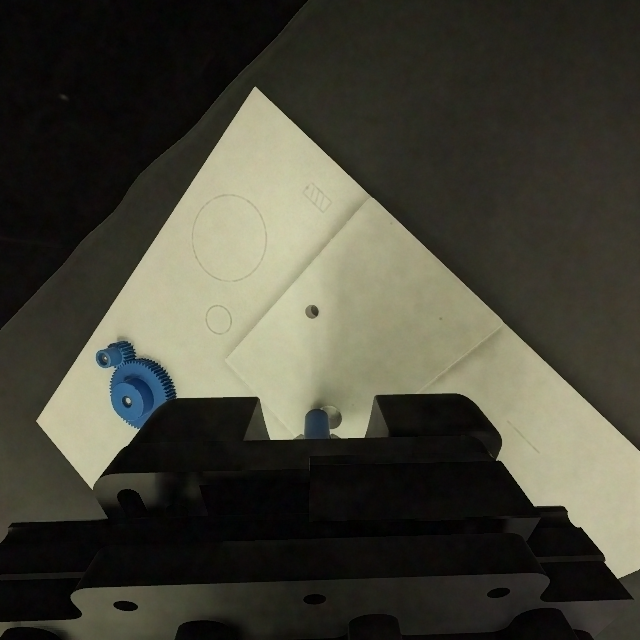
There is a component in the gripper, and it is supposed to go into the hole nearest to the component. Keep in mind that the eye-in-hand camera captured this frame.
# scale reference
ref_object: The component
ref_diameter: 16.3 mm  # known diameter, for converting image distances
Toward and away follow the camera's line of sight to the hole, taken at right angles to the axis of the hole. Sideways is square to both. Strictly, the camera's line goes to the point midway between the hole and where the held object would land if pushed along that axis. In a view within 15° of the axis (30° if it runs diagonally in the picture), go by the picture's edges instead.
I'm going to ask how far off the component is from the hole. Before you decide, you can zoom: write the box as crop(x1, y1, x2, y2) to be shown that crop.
crop(270, 380, 370, 480)
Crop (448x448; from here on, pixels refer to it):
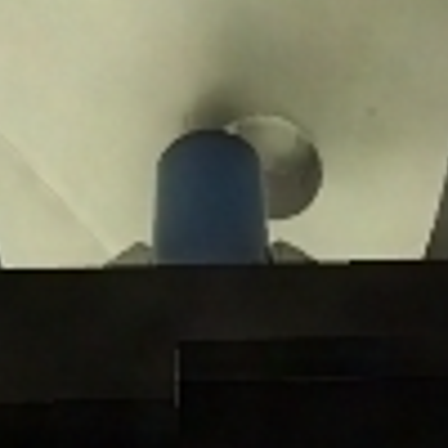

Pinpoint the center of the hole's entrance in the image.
(266,168)

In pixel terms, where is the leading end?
(209,173)

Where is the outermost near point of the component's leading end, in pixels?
(229,129)

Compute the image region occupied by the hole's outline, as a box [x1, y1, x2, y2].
[213, 116, 321, 220]

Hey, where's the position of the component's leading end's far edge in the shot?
(189,216)

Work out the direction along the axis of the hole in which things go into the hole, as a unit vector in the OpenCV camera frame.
[0.24, -0.13, 0.96]

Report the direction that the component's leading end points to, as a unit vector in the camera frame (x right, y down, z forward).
[-0.02, -0.27, 0.96]

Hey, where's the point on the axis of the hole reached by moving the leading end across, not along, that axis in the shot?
(261,180)

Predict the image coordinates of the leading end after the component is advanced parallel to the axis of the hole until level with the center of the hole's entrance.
(215,161)

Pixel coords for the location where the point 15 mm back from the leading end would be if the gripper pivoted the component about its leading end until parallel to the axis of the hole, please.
(181,228)

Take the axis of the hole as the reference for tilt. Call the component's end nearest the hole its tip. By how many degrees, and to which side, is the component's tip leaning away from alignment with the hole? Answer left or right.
17 degrees, left

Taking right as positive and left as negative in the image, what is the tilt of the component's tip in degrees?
-17°

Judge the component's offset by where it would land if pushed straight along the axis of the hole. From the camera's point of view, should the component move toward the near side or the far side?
Toward the near side.

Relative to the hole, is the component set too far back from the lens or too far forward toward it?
Too far back from the lens, 3 mm.

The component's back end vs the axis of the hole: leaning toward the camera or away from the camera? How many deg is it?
Away, 2 degrees

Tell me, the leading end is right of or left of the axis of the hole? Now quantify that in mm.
Left, 7 mm
